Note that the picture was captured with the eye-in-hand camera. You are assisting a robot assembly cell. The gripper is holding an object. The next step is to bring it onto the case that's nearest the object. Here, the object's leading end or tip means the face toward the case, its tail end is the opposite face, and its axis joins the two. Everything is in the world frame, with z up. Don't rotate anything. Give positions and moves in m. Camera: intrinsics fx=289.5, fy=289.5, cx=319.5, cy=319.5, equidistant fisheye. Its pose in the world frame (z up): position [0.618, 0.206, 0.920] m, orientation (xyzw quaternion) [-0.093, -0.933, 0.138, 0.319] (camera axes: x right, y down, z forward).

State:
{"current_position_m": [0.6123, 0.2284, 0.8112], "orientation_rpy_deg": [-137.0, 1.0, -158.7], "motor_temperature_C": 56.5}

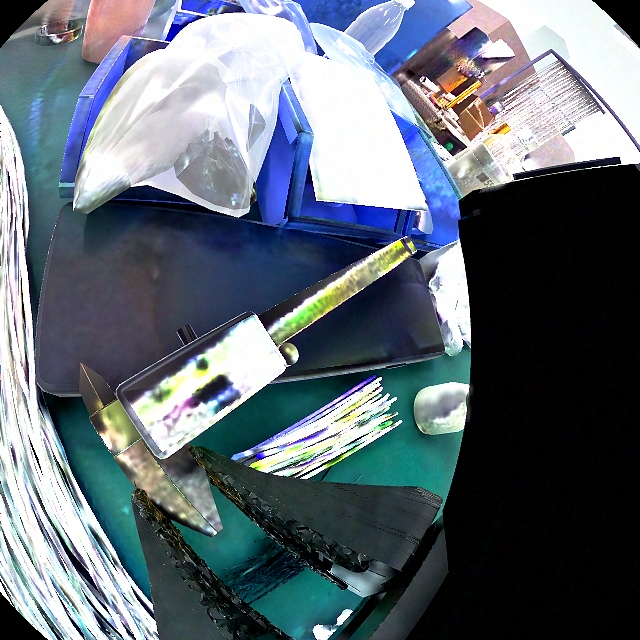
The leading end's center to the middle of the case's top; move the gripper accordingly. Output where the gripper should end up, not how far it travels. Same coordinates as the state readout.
[0.6048, 0.2118, 0.7870]
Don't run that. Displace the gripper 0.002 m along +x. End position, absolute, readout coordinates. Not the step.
[0.6143, 0.2284, 0.8112]
